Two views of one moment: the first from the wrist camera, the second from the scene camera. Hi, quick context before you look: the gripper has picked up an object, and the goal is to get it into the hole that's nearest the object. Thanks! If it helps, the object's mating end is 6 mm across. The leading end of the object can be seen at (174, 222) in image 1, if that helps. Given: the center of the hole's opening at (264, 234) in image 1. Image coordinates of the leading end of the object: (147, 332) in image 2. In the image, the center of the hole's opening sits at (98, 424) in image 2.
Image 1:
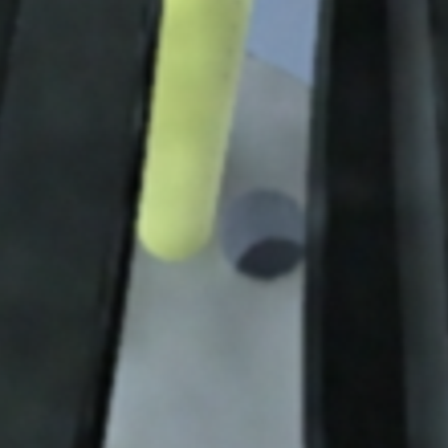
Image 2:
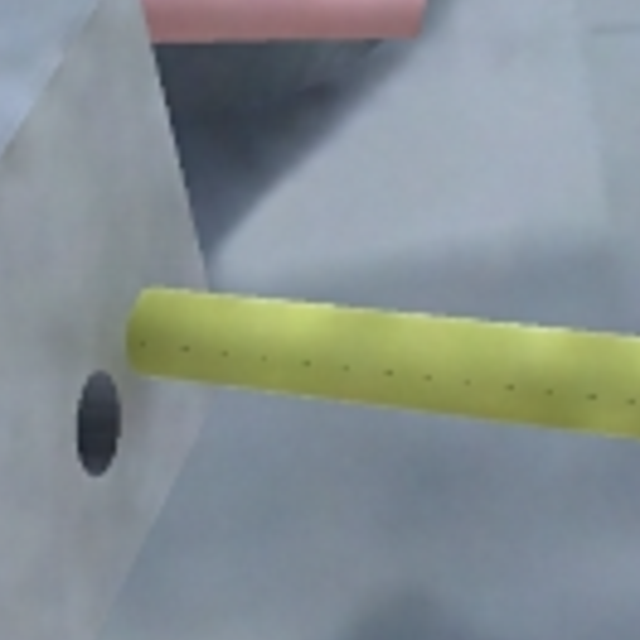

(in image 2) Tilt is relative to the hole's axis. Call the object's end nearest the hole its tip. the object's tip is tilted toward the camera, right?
no

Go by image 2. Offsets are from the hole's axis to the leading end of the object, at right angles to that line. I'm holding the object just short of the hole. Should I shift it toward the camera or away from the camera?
I should shift it toward the camera.

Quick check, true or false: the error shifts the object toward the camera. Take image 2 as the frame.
False
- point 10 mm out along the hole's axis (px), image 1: (256, 203)
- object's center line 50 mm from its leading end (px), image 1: (193, 74)
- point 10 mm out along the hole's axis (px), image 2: (237, 429)
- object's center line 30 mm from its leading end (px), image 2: (583, 381)
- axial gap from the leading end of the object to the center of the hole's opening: 1.9 mm
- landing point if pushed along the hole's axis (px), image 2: (121, 331)
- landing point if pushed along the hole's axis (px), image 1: (176, 228)
